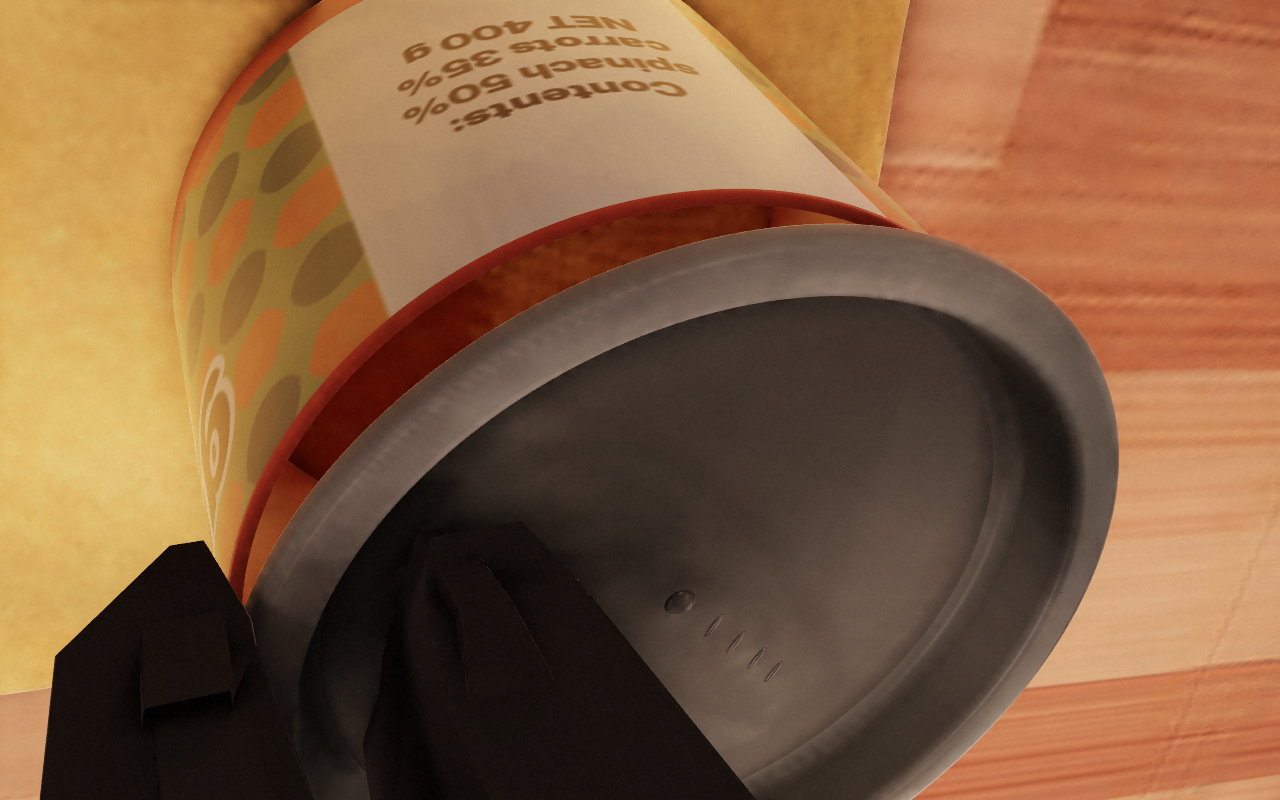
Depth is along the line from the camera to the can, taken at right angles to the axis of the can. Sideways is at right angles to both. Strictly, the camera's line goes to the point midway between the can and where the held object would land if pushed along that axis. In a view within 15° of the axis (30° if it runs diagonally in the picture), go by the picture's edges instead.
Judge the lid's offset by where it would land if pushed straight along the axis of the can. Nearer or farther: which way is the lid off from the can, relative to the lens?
Nearer
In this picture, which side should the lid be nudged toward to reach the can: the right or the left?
It should be nudged toward the left.
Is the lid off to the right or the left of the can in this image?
The right
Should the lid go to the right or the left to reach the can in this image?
The left
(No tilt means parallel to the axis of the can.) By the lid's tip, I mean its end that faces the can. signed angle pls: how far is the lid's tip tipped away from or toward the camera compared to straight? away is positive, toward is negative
-5°
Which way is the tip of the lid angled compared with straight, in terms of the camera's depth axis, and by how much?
Toward the camera, 5°
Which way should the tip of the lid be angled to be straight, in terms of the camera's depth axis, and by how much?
Away from the camera, 5°
